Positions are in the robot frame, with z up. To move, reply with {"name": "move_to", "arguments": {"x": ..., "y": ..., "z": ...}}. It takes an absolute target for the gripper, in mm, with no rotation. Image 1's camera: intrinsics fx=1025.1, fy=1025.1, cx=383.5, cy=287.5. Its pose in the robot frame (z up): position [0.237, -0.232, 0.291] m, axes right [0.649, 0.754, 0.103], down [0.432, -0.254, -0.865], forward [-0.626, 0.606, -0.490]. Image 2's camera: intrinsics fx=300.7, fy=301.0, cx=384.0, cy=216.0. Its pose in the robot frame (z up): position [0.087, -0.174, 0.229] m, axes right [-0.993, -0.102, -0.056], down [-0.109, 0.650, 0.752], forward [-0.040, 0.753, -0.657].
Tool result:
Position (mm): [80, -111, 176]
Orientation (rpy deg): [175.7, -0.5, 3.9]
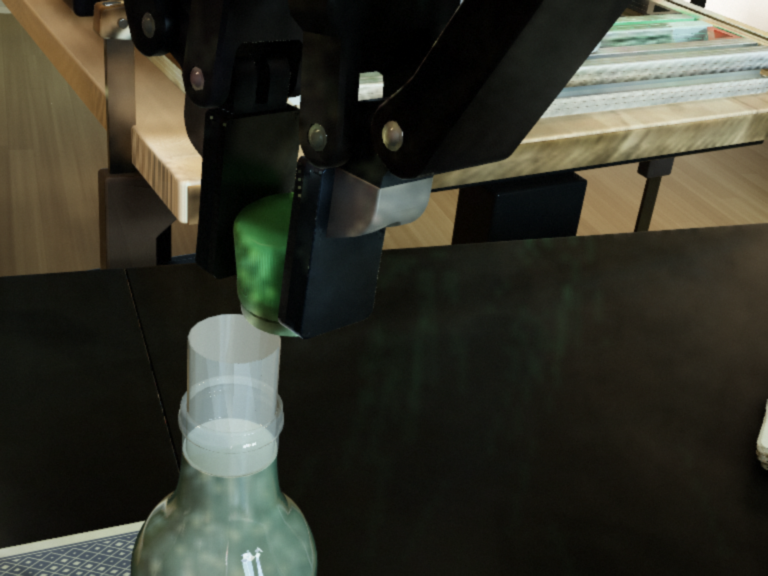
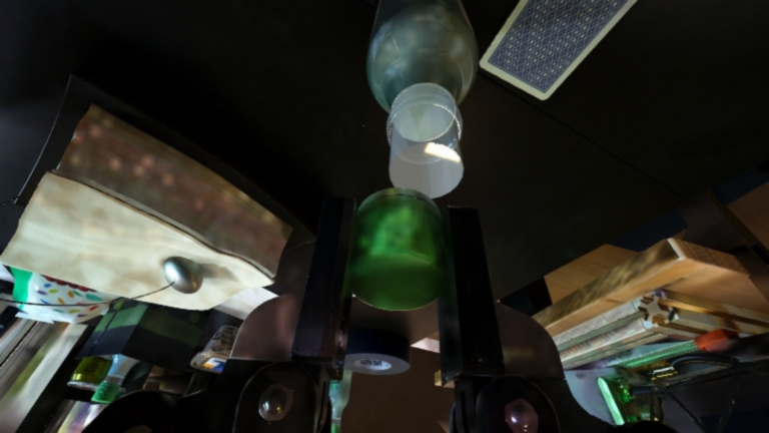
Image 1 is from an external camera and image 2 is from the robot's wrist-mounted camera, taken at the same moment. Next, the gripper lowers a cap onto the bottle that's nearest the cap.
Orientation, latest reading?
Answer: [175.7, -0.5, 3.9]

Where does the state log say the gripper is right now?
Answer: [80, -111, 176]
